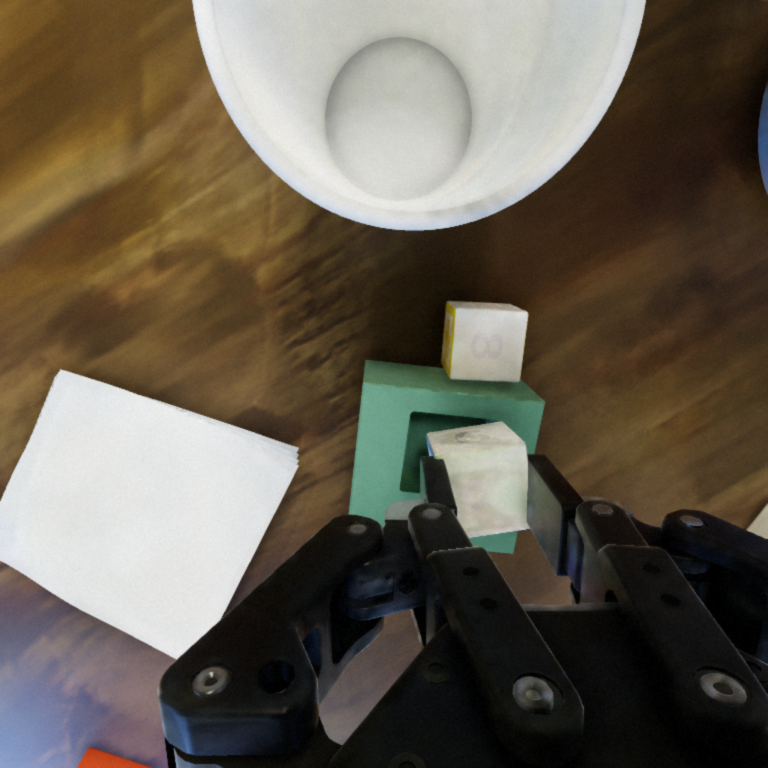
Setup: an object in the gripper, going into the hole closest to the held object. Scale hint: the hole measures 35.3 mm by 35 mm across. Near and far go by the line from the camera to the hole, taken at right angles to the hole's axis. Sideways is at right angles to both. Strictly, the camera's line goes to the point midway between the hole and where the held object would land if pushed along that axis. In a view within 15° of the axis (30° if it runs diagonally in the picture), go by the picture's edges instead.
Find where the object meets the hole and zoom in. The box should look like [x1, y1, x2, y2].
[360, 340, 590, 570]
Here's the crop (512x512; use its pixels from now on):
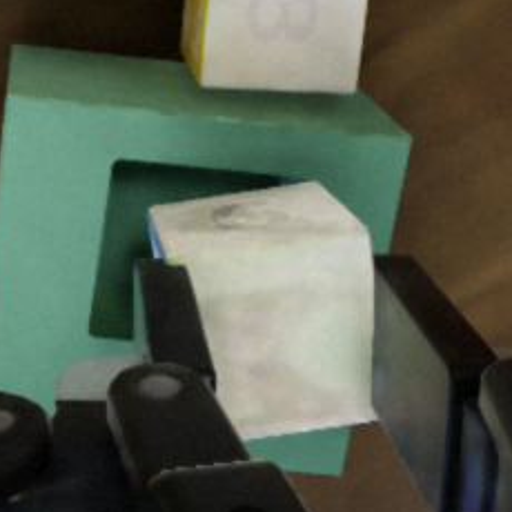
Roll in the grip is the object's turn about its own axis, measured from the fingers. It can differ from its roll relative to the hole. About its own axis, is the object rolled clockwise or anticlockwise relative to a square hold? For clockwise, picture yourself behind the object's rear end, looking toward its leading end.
anticlockwise
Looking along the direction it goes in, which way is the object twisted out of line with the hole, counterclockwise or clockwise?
It's twisted 16° counterclockwise out of line.
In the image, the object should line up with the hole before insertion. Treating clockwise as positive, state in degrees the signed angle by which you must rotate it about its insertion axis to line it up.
+16°
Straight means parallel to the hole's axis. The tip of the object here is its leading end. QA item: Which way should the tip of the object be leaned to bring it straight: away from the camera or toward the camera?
The tip should be leaned 7° toward the camera.
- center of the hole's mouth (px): (195, 259)
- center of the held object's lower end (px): (242, 275)
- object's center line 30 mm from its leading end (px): (277, 338)
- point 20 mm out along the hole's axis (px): (212, 308)
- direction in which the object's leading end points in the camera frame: [0.00, -0.15, 0.99]
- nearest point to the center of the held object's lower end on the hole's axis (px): (203, 281)
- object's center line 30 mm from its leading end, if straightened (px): (278, 361)
